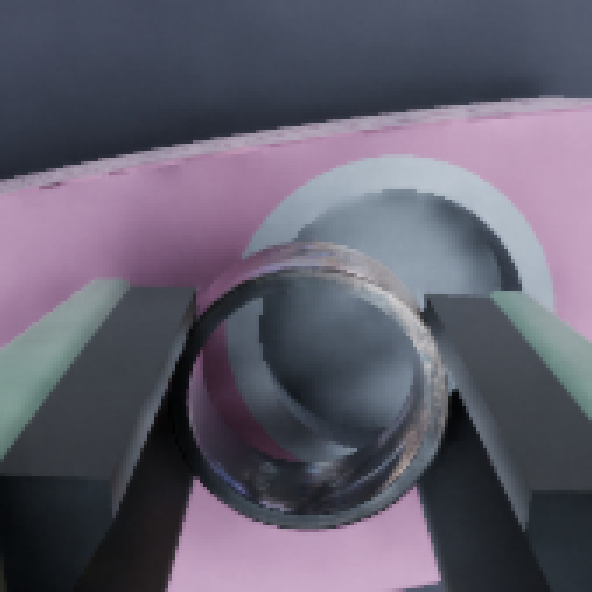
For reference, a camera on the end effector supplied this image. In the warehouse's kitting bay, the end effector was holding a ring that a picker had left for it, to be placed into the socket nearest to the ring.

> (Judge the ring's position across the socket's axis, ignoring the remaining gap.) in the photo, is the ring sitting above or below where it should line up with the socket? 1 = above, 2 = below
2

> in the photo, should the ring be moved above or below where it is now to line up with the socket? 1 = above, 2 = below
1

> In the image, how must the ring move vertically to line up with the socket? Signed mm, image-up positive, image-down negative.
+3.5 mm

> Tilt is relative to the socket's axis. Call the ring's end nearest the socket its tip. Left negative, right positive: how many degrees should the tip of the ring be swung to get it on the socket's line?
-7.3°

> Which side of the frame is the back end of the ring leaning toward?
Left

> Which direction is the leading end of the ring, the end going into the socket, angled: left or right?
right

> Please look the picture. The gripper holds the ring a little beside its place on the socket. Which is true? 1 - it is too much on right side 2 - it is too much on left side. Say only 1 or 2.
2
